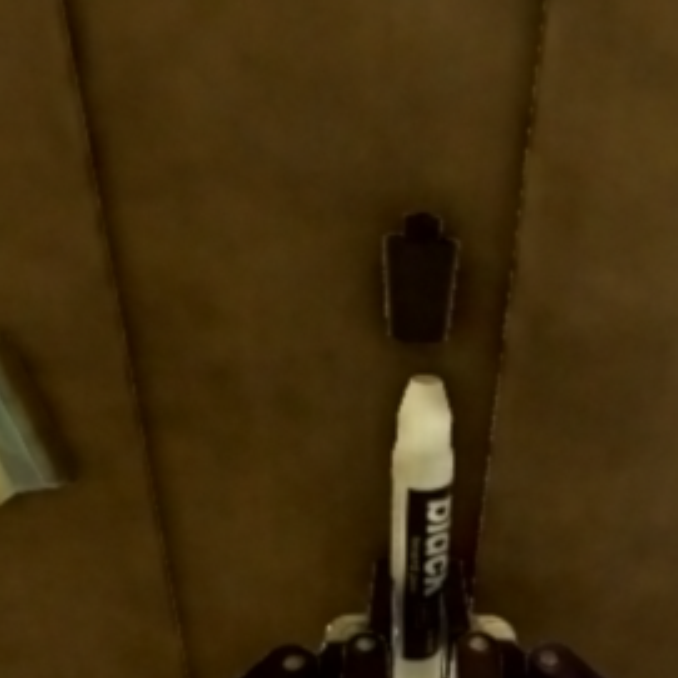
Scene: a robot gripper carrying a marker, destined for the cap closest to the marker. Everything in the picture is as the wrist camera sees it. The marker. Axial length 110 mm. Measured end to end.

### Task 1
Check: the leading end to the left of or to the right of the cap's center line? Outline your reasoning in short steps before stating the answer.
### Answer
Leading end at (426, 379), cap at (417, 335)
Gap along the axis ≈ 11.5 mm
Pushed straight in, it lands at (428, 335)
Its miss has a component of 10.4 px to the right
Scale that way ≈ 3.92 px/mm
Offset = 10.4 / 3.92 = 2.7 mm
So: Right
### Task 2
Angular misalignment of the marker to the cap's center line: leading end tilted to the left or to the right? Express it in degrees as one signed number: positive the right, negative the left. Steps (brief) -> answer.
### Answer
Leading end at (426, 379)
50 mm back along its center line: (419, 538)
If it were straight, that would be at (418, 538)
The difference has a component of 0.9 px to the right
At about 3.26 px/mm, that's 0.9 / 3.26 = 0.3 mm
Its tail end leans asin(0.3 / 50) = 0° that way
So: 0
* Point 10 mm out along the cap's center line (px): (416, 374)
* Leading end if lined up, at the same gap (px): (416, 379)
